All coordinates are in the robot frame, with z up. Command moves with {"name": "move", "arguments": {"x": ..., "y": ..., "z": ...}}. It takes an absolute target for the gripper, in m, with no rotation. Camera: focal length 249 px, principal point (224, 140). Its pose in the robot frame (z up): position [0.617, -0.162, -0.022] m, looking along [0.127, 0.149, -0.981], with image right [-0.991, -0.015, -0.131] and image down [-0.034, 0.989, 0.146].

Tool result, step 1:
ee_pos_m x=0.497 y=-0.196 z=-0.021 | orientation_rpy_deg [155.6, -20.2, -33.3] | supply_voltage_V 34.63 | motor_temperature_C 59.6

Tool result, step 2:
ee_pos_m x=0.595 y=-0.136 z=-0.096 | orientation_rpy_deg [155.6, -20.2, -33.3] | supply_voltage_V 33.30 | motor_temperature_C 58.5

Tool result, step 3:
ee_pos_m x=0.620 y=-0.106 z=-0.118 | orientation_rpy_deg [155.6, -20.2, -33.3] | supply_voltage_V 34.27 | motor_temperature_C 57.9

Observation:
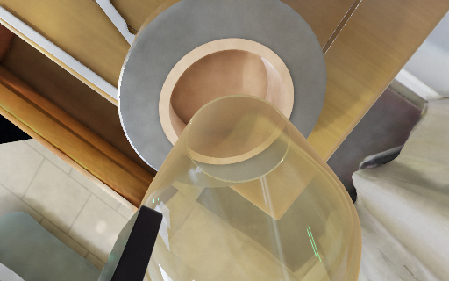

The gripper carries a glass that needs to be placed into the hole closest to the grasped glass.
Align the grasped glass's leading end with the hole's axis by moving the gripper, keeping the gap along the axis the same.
{"name": "move", "arguments": {"x": 0.620, "y": -0.116, "z": -0.113}}
